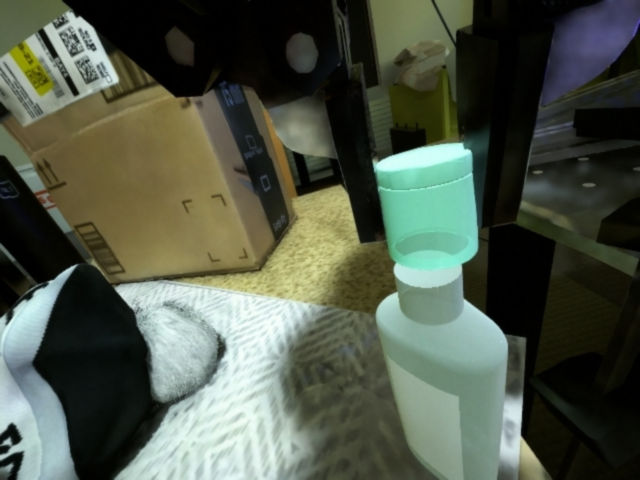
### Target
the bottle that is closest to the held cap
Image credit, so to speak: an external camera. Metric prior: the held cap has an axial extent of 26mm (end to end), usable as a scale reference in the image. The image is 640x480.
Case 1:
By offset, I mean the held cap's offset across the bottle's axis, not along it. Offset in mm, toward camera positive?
-2.9 mm

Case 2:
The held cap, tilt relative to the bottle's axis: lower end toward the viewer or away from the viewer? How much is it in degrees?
3 degrees toward

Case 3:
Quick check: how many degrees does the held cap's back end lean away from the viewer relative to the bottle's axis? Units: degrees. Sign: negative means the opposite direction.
3

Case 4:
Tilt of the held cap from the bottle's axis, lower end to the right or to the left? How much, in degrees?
0 degrees
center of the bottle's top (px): (426, 267)
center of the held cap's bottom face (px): (430, 248)
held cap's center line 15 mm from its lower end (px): (425, 197)
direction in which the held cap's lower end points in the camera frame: [0.25, 0.89, 0.39]
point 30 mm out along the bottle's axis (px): (414, 159)
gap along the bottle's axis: 4.2 mm
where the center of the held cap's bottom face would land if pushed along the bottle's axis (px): (432, 260)
